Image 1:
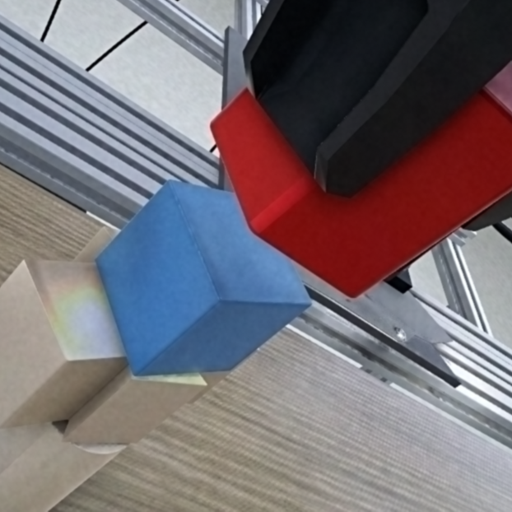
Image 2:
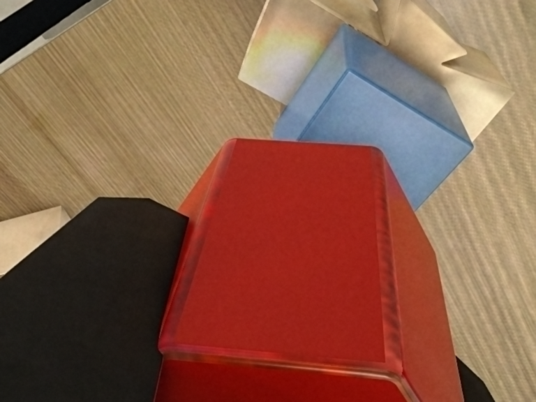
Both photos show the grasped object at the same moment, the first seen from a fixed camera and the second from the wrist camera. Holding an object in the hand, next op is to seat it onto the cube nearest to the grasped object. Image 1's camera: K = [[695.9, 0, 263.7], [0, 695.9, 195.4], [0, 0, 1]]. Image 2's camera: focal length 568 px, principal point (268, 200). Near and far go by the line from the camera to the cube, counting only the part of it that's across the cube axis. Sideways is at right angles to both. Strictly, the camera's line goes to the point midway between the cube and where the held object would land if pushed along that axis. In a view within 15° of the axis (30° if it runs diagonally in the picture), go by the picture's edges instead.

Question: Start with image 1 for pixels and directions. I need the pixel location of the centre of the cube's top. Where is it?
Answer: (243, 242)
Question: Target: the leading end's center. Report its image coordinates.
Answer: (301, 194)
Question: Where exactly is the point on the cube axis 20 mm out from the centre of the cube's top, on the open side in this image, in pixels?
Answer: (305, 184)
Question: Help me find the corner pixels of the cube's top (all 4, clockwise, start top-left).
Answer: (167, 176), (261, 196), (315, 304), (219, 300)
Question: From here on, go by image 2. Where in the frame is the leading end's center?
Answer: (297, 241)
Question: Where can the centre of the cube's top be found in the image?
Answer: (365, 168)
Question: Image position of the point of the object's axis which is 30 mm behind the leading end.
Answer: (281, 394)
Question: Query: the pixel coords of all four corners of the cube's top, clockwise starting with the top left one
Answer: (348, 66), (477, 147), (380, 251), (262, 187)
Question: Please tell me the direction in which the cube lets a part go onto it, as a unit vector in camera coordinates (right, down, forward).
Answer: [0.08, -0.55, 0.83]
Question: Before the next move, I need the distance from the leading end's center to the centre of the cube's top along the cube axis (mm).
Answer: 23.7 mm
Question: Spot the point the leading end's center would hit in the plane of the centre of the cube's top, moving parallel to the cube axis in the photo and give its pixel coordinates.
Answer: (302, 170)
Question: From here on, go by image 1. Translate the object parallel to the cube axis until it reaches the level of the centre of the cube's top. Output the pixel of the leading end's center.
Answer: (221, 267)
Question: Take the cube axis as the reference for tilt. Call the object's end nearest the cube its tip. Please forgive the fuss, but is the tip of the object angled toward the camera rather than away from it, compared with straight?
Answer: No
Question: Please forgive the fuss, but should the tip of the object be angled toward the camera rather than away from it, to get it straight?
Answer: Yes
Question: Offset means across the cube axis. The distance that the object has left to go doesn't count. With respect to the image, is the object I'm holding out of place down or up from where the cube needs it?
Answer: down
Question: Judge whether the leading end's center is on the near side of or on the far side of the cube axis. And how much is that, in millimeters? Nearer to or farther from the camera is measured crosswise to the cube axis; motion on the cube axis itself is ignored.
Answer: near side, 12.7 mm
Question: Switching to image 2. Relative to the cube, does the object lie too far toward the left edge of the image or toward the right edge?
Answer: It lies too far toward the left edge.
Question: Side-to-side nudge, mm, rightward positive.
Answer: 12.7 mm
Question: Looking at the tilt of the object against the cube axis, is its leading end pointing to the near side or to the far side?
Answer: near side
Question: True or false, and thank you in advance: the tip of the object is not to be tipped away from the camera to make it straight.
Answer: False
